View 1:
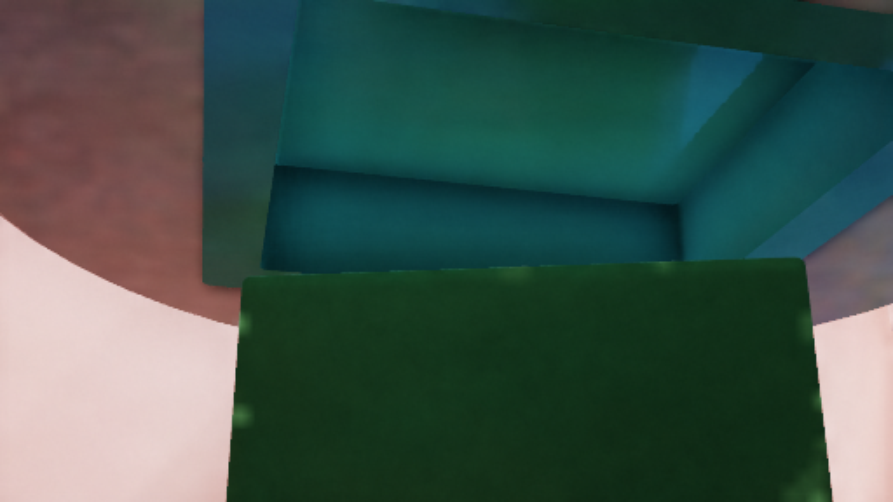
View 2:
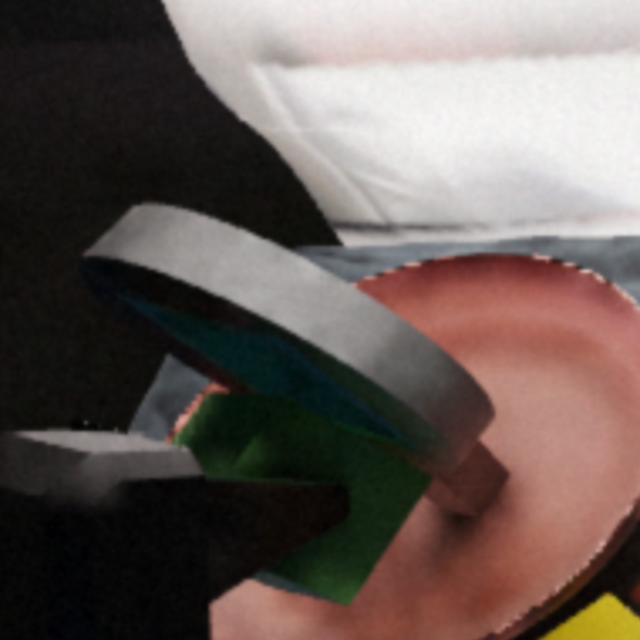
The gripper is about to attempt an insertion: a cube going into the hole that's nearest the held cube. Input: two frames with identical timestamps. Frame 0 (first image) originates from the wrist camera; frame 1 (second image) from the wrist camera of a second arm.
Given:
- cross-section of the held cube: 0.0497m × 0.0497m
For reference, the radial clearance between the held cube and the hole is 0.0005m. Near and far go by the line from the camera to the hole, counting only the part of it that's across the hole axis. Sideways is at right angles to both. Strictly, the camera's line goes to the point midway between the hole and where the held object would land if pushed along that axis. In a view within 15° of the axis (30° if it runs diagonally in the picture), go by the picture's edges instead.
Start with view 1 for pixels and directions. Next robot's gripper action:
Tilt the cube's rear end 3.7° toward the viewer, pivoting on its leading end. Roll it 19.5° clockwise, as seen from its rear end. Shift the cube 2.5 mm to the right and 21.5 mm toward the viewer. Then guide it straight in.
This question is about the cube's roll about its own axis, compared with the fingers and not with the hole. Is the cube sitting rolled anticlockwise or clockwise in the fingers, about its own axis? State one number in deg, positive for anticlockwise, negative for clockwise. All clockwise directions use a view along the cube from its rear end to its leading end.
9.9
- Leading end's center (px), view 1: (528, 335)
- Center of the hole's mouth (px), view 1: (548, 192)
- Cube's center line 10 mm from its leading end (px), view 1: (530, 426)
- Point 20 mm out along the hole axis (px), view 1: (556, 401)
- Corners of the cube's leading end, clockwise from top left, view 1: (239, 273), (806, 253), (729, 378), (353, 386)
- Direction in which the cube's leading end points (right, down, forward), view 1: [0.00, -0.94, 0.33]
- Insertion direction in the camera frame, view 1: [0.00, -0.92, 0.39]
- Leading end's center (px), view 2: (325, 434)
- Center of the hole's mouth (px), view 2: (280, 378)
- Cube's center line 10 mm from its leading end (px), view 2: (307, 459)
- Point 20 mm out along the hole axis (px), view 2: (237, 428)
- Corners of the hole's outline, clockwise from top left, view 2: (148, 310), (283, 348), (399, 440), (278, 405)
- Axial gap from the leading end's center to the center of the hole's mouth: 6.9 mm
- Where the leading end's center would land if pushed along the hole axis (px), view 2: (339, 418)
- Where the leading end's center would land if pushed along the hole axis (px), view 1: (526, 277)
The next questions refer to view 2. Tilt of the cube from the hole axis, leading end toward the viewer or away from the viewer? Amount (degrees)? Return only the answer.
1.8° toward
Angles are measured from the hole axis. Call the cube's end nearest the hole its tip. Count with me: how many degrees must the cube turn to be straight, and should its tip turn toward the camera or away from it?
1.8 degrees, away from the camera.
